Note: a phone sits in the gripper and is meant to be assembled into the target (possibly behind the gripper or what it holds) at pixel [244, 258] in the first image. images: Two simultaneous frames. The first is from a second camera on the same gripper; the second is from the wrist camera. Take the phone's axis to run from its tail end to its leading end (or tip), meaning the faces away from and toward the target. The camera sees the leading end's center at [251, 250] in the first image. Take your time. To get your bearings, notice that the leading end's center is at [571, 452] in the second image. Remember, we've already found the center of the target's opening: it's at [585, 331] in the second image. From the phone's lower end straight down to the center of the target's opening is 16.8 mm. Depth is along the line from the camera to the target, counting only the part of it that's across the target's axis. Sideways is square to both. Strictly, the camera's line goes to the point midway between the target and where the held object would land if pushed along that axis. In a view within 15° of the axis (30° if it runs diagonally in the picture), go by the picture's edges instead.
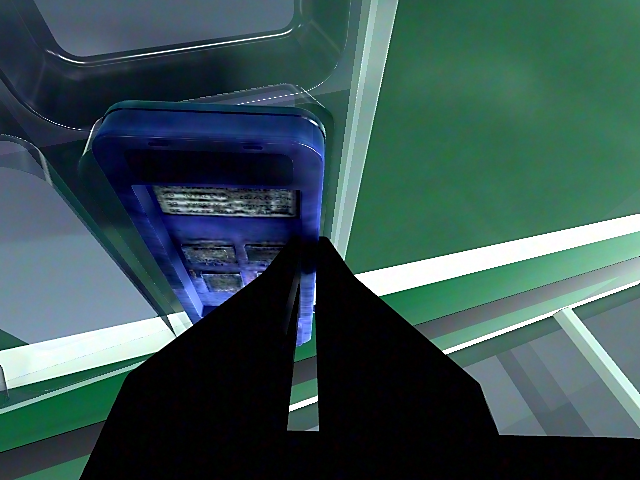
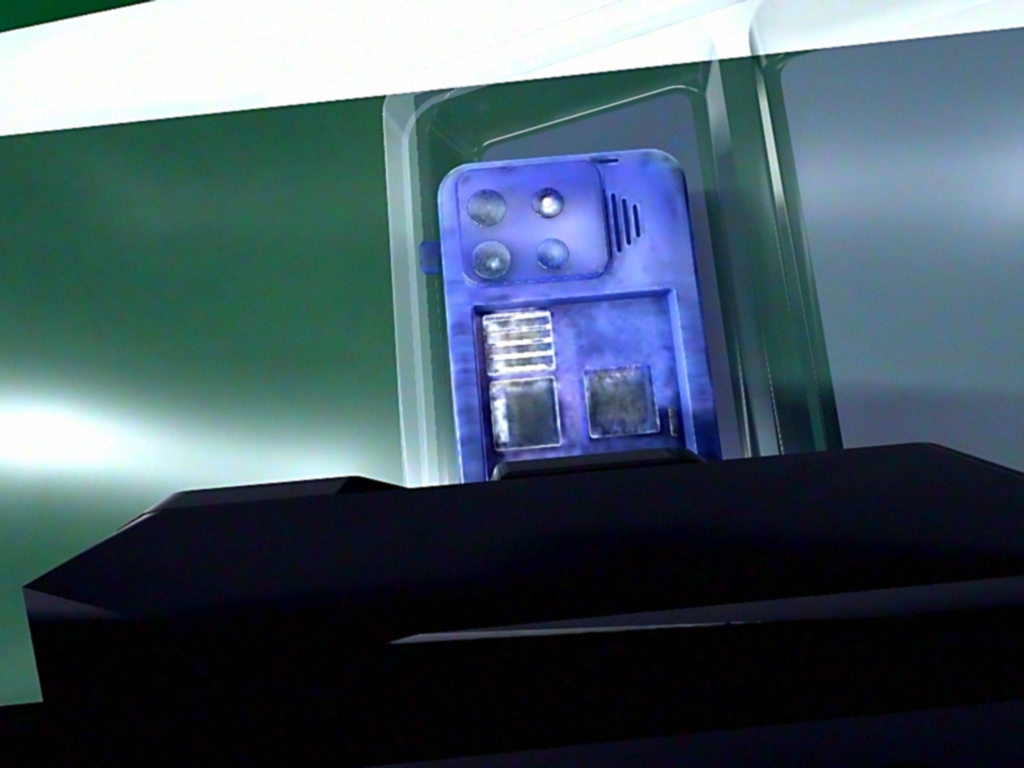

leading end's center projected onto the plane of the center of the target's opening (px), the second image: [589, 453]
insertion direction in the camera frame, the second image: [0.36, 0.12, 0.93]
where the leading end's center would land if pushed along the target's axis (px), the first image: [240, 217]
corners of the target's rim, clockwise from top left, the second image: [423, 99], [710, 2], [813, 658], [462, 653]
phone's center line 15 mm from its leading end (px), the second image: [578, 451]
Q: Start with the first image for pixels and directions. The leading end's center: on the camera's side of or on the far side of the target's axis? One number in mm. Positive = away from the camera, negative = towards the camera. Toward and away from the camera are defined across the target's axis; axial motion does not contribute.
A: -31.2
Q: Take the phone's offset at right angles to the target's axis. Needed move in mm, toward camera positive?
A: -31.2 mm
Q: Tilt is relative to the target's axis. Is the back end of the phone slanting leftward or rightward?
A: It slants leftward.
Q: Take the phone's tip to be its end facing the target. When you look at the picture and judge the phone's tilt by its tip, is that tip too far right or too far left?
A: The tip is too far right.
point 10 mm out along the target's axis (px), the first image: [249, 276]
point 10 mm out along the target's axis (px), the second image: [575, 323]
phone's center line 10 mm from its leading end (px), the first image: [248, 273]
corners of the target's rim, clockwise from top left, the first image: [56, 151], [339, 96], [318, 301], [195, 342]
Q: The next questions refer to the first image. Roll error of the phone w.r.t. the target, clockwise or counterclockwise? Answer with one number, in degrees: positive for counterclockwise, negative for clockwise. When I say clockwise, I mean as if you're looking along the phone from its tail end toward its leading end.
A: 0
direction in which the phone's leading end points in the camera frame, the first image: [0.00, -0.81, 0.59]
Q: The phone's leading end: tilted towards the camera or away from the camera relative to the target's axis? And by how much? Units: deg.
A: away, 3°
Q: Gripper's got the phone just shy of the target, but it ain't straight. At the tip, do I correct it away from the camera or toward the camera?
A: Toward
